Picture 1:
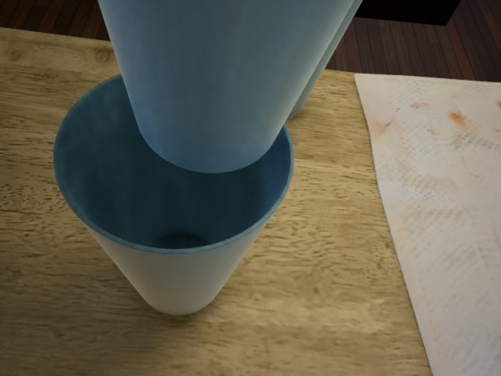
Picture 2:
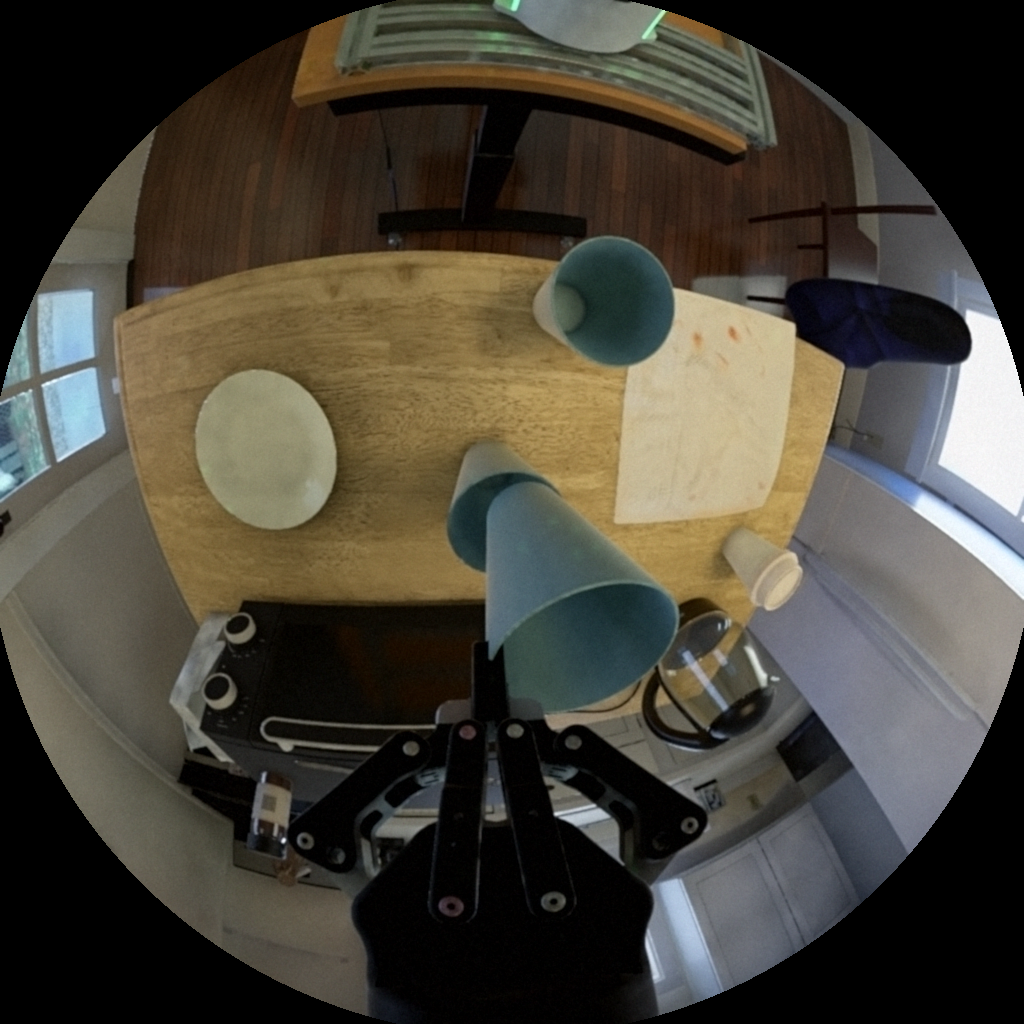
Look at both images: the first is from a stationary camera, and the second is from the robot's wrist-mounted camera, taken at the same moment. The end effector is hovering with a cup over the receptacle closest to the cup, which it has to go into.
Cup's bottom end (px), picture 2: x=524, y=515
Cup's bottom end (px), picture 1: x=208, y=119

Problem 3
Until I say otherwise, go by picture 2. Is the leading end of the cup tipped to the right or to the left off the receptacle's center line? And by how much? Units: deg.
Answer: 1 deg left

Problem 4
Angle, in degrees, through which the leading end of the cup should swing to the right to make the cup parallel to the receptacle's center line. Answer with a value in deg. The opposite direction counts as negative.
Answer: 1
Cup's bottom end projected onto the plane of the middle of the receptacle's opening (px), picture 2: x=523, y=513
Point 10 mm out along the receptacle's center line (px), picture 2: x=510, y=535
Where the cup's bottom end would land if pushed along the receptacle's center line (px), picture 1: x=208, y=124
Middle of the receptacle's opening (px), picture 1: x=178, y=144

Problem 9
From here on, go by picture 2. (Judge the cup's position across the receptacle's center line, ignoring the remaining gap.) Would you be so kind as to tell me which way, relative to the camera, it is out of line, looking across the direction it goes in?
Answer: Toward the camera

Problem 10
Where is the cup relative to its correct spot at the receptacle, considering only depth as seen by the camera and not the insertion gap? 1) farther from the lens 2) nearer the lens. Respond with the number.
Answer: 2
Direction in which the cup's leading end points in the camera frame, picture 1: [-0.15, 0.54, 0.83]
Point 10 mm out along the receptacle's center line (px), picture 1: x=178, y=126
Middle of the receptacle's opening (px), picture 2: x=508, y=527
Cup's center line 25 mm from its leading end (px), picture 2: x=533, y=534
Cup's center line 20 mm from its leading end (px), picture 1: x=212, y=80

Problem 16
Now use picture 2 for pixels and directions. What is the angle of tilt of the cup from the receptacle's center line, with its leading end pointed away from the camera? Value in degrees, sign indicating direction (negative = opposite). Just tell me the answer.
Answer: 0
